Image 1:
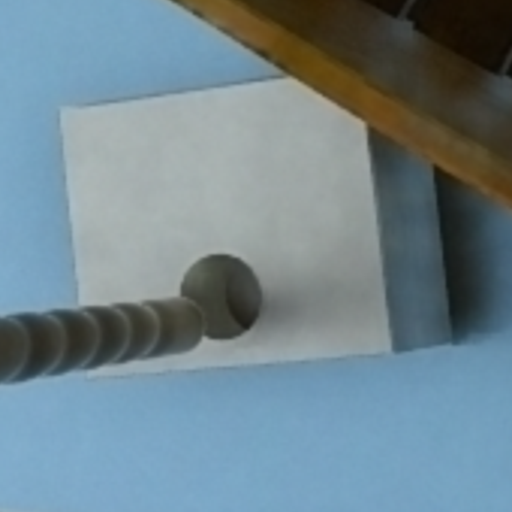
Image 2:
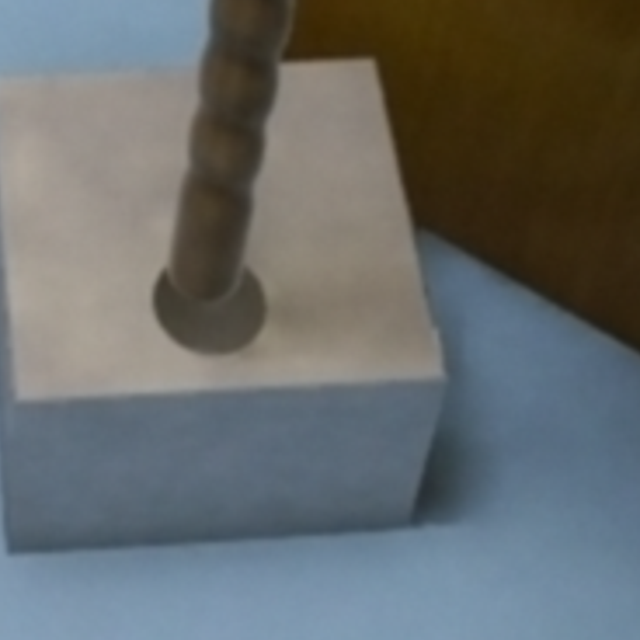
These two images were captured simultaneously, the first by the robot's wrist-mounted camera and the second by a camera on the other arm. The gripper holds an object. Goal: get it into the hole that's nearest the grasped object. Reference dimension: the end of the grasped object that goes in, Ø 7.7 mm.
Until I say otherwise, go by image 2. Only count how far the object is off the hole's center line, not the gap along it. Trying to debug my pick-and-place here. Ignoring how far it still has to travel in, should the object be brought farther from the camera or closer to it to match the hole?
Farther
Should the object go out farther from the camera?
Yes
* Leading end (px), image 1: x=180, y=324
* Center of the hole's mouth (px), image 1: x=220, y=297
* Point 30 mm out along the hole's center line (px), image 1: x=146, y=302
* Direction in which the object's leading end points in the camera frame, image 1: [0.44, 0.04, 0.90]
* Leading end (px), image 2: x=203, y=272
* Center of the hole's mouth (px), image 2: x=209, y=302
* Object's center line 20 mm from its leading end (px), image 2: x=221, y=167
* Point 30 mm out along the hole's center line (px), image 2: x=231, y=147
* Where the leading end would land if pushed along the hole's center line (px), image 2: x=194, y=332
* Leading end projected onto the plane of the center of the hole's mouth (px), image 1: x=209, y=322
